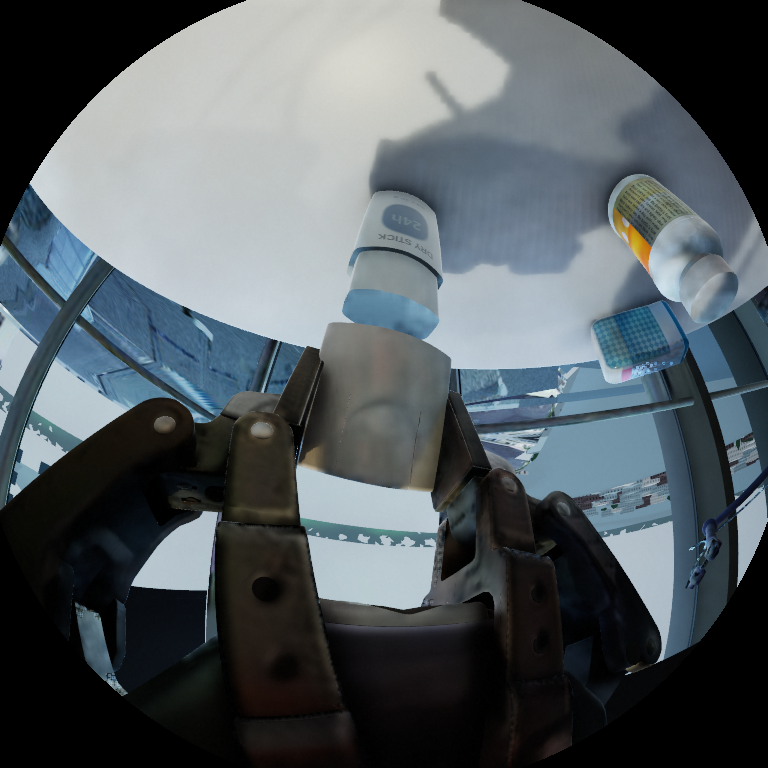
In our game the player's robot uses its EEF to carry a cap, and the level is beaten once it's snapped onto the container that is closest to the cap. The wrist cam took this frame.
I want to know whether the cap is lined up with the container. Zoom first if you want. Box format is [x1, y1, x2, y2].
[270, 200, 590, 520]
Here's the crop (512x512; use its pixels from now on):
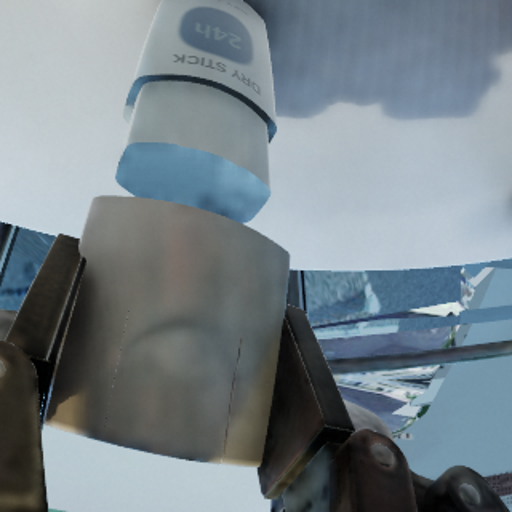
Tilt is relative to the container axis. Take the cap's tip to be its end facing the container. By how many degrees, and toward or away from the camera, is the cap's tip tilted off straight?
11 degrees, toward the camera.
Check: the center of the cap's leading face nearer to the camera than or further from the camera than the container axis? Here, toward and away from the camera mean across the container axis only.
Nearer
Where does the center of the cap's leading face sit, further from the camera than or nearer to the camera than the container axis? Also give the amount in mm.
Nearer, 5.0 mm
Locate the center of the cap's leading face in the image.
(187, 239)
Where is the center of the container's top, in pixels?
(192, 186)
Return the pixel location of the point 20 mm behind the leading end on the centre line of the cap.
(169, 326)
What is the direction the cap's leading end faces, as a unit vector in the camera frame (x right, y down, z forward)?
[0.18, -0.93, 0.32]
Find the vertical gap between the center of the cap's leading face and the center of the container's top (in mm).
20.9 mm
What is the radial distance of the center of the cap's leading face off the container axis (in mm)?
5.0 mm
